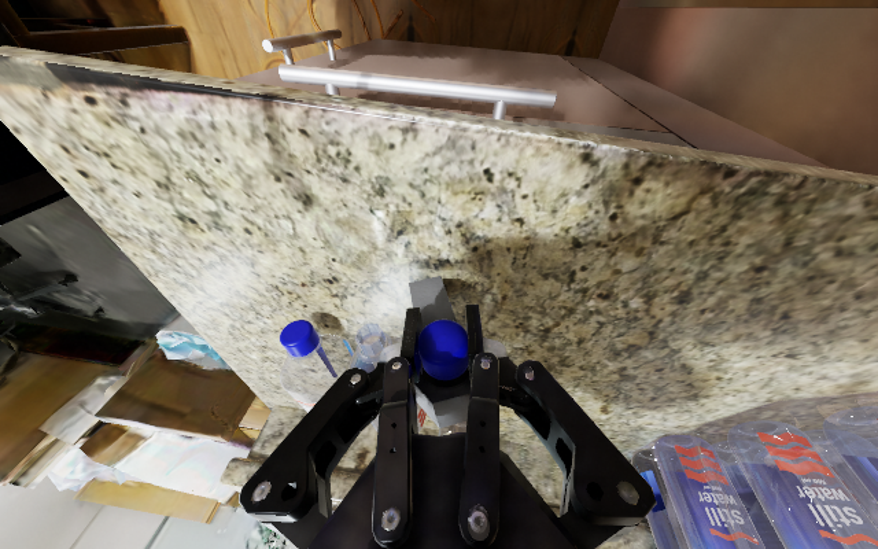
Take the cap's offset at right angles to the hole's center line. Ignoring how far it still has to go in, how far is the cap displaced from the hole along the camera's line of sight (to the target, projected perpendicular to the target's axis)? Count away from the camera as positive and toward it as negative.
+1.5 mm

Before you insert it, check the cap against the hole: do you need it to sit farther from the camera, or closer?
Closer

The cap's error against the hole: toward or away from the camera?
Away
